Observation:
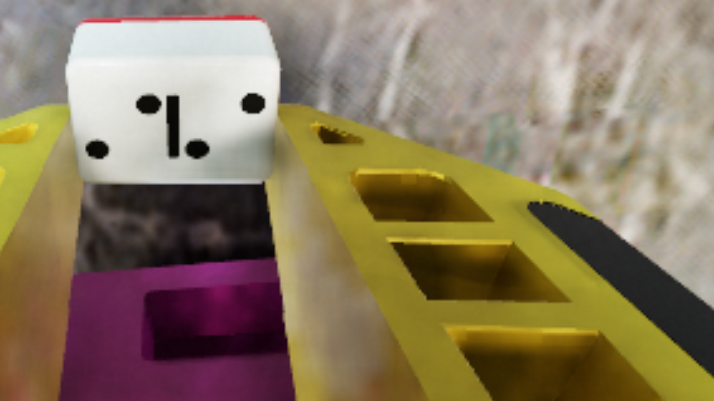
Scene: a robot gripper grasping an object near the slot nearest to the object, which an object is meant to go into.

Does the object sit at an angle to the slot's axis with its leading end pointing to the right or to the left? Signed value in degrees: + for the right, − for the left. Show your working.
Leading end at (173, 155)
20 mm back along its center line: (171, 46)
If it were straight, that would be at (155, 44)
The difference has a component of 16.0 px to the right
At about 6.94 px/mm, that's 16.0 / 6.94 = 2.3 mm
Its back end leans asin(2.3 / 20) = 7° that way, so its leading end points to the left
=> -7

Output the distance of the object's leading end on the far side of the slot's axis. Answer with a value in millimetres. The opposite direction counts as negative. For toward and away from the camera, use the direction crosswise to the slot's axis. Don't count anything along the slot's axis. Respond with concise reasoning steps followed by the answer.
Leading end at (173, 155), slot at (224, 318)
Gap along the axis ≈ 36.3 mm
Pushed straight in, it lands at (201, 319)
Its miss has a component of 2.1 px further from the camera
Scale that way ≈ 5.03 px/mm
Offset = 2.1 / 5.03 = 0.4 mm
=> 0.4

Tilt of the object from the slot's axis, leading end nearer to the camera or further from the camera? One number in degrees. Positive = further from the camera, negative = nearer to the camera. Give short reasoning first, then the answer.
Leading end at (173, 155)
20 mm back along its center line: (171, 46)
If it were straight, that would be at (155, 44)
The difference has a component of 3.6 px nearer to the camera
At about 3.29 px/mm, that's 3.6 / 3.29 = 1.1 mm
Its back end leans asin(1.1 / 20) = 3° that way, so its leading end points further from the camera
=> 3

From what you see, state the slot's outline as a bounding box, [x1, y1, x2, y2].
[140, 279, 319, 361]

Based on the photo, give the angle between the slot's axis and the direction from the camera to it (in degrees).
39°

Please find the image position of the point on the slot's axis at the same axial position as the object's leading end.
(200, 153)
